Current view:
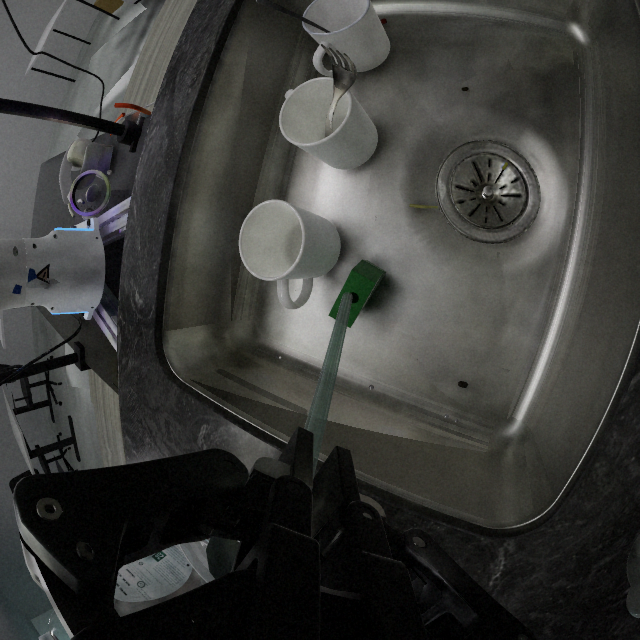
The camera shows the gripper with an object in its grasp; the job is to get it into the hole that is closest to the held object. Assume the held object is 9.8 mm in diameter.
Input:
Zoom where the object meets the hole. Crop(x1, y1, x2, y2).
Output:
crop(290, 240, 390, 340)
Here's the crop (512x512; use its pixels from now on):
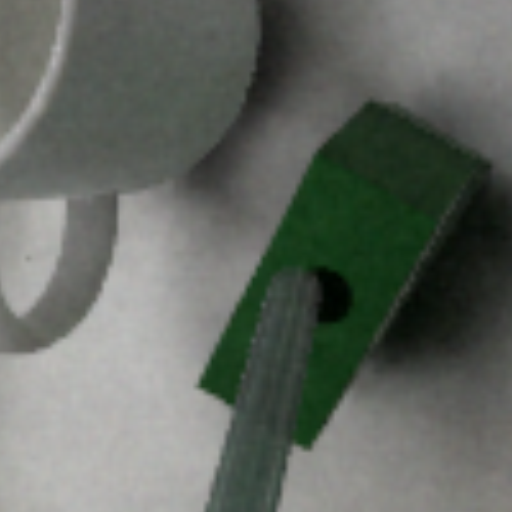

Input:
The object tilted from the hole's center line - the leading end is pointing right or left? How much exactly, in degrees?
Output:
11 degrees left

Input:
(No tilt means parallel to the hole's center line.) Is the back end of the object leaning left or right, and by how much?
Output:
Right, 11°

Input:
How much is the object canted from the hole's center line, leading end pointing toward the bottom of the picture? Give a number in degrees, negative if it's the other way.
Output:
-2

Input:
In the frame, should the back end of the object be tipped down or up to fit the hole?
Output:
up

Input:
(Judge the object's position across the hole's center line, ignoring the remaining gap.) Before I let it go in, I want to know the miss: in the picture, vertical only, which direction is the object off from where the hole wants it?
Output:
Up

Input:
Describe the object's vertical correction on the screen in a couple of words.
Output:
Move it down

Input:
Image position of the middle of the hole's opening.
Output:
[323, 296]

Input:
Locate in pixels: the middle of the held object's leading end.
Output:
[294, 292]

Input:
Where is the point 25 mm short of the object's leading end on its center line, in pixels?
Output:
[281, 346]

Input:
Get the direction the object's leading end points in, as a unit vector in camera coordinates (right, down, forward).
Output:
[0.17, -0.44, 0.88]

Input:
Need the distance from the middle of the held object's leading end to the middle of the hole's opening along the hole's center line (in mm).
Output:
4

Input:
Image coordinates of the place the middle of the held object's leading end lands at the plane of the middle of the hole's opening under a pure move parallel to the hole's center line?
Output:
[301, 284]
